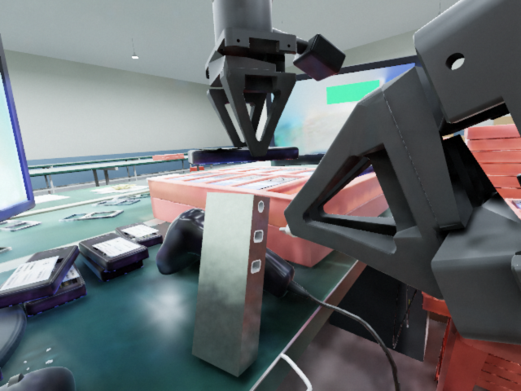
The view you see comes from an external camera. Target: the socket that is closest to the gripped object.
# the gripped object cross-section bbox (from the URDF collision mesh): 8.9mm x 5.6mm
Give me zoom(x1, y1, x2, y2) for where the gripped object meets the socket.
zoom(230, 180, 330, 280)
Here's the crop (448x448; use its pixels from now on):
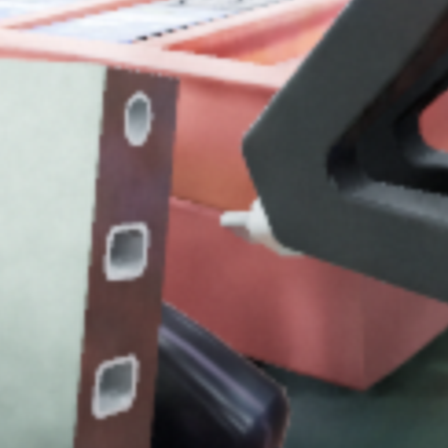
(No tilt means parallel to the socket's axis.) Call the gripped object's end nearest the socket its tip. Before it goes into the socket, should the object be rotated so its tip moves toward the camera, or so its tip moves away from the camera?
It should be rotated so its tip moves toward the camera.
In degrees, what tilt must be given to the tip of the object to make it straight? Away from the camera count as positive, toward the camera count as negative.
-20°
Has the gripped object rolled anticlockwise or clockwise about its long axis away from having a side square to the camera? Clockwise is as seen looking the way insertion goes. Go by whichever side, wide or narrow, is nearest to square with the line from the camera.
clockwise
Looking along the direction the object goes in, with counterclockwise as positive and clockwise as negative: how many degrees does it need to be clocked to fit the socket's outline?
25°
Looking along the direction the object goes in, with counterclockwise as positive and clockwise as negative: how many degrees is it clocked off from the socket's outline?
-25°
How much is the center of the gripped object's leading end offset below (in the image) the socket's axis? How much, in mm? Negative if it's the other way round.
-5
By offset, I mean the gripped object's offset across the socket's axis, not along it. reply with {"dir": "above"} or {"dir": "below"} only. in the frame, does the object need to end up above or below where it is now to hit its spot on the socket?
{"dir": "below"}
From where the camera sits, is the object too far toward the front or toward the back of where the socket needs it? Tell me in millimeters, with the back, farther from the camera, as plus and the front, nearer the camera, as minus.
-4 mm
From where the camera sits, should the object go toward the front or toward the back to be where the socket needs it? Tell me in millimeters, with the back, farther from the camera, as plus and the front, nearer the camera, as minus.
+4 mm
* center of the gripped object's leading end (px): [235, 228]
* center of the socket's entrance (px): [127, 251]
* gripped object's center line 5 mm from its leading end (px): [263, 227]
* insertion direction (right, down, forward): [-0.87, -0.04, 0.50]
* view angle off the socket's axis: 61 deg
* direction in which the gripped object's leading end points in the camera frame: [-0.67, 0.13, 0.73]
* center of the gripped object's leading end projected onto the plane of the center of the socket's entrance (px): [120, 214]
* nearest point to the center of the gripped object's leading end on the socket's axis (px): [241, 268]
